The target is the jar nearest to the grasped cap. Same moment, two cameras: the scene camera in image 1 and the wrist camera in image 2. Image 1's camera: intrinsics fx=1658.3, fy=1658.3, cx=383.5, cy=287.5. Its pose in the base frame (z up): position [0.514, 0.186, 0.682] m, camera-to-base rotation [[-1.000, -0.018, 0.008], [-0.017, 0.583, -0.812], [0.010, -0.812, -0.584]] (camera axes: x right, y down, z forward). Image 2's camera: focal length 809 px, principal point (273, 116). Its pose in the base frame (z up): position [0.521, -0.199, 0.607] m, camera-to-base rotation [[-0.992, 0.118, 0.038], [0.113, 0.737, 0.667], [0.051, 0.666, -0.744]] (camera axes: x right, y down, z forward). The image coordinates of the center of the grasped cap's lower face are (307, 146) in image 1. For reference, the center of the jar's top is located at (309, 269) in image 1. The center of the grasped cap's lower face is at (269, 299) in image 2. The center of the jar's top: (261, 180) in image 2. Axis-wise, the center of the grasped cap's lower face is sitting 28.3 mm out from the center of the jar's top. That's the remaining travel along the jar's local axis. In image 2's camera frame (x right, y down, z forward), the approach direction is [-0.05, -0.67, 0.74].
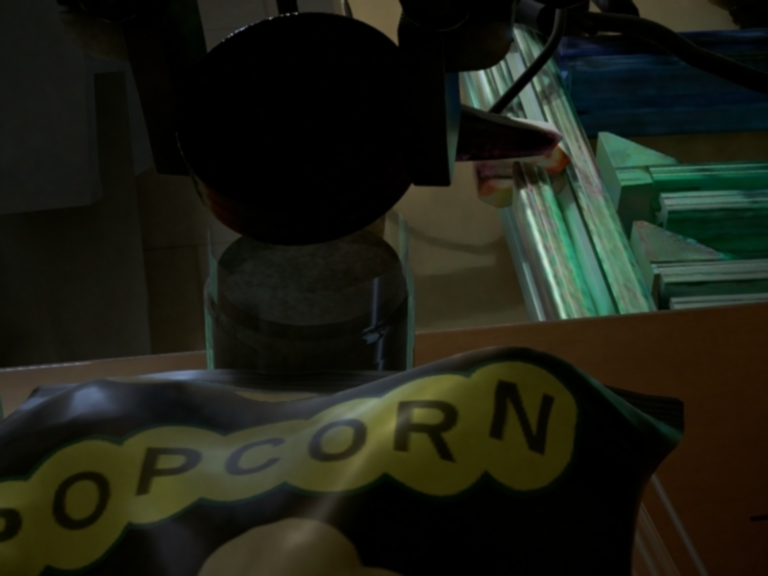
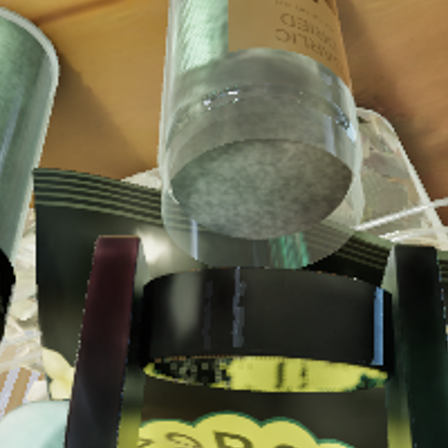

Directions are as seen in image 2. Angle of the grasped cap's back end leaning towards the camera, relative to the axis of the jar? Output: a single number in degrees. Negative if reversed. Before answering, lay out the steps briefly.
If it were straight, the grasped cap would be seen about 55° from end-on
It's seen about 78° from end-on
Its back end leans 78 - 55 = 23° farther from the camera, so its leading end points closer to the camera
=> -23
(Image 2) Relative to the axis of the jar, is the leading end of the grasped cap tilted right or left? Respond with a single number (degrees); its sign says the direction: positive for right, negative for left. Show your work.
Leading end at (269, 299)
10 mm back along its center line: (266, 357)
If it were straight, that would be at (272, 349)
The difference has a component of 6.2 px left
At about 5.94 px/mm, that's 6.2 / 5.94 = 1.0 mm
Its back end leans asin(1.0 / 10) = 6° that way, so its leading end points right
=> 6
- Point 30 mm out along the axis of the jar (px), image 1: (306, 137)
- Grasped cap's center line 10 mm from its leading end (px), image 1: (297, 113)
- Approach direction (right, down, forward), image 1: [-0.01, 0.81, 0.58]
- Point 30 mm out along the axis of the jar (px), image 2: (268, 305)
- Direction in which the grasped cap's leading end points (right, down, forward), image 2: [0.05, -0.90, 0.42]
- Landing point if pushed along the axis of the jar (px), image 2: (262, 182)
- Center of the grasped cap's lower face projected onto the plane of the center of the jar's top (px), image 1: (309, 271)
